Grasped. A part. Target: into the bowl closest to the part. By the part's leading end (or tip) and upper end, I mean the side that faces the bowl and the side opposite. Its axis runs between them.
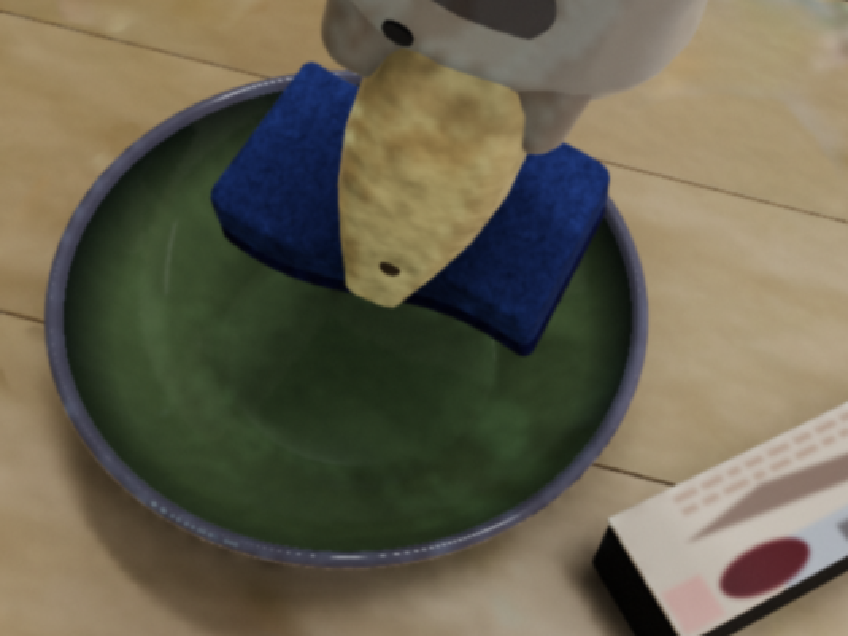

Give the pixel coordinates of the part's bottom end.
[415, 222]
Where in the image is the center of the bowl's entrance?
[356, 282]
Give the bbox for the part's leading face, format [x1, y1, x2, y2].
[212, 98, 612, 364]
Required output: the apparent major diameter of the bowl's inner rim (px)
581
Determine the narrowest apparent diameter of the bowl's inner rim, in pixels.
475
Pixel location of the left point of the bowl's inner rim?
[59, 275]
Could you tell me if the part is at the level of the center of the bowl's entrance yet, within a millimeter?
No
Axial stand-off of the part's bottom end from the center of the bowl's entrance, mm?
25.8 mm
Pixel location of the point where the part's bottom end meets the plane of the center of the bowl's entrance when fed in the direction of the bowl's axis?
[413, 267]
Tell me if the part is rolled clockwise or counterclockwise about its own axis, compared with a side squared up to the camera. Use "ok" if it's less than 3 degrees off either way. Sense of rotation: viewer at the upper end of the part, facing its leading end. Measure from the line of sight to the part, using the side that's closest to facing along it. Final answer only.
Clockwise
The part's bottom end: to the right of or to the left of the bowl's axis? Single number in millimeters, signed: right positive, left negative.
19.9
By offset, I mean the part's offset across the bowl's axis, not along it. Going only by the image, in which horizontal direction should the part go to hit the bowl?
Leftward
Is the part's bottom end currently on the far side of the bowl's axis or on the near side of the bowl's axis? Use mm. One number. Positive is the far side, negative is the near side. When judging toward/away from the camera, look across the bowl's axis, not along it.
7.0
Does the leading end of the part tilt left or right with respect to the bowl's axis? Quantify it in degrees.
6 degrees right
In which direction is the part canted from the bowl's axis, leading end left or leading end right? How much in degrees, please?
6 degrees right
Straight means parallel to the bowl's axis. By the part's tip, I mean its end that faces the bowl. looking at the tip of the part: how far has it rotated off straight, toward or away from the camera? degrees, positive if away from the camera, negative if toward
+3°
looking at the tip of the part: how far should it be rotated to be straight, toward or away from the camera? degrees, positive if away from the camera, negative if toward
-3°
